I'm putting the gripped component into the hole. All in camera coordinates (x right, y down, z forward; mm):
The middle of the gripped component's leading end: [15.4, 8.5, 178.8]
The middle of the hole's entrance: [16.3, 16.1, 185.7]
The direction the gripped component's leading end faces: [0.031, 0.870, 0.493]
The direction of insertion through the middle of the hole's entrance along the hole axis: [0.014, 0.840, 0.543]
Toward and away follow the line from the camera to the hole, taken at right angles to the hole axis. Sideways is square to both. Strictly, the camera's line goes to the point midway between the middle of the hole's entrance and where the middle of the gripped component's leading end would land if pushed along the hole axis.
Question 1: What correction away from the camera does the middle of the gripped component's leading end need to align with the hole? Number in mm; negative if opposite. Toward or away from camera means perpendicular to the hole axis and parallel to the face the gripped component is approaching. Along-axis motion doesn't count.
1.7
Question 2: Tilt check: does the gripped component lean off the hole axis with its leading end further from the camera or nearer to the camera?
Nearer
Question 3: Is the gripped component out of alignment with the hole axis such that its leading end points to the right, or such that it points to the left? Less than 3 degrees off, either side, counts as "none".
none
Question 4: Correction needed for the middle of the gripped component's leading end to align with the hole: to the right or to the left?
Right
